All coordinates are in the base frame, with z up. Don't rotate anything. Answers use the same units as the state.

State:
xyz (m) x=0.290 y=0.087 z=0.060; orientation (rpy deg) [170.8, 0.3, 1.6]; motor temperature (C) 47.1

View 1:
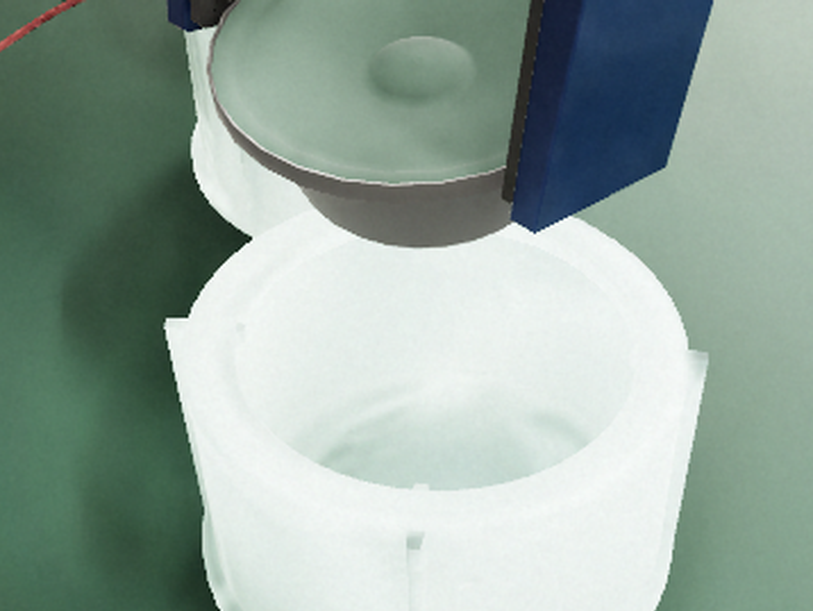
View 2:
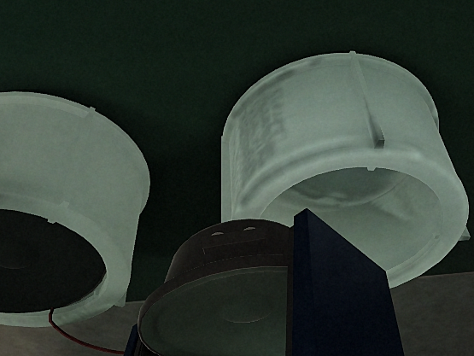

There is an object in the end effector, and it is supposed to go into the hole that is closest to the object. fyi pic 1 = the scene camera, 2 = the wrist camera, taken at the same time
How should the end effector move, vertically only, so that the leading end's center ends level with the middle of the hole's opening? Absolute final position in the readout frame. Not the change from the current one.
x=0.290 y=0.087 z=0.056

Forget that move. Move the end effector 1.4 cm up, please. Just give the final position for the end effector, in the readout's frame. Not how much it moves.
x=0.290 y=0.087 z=0.074
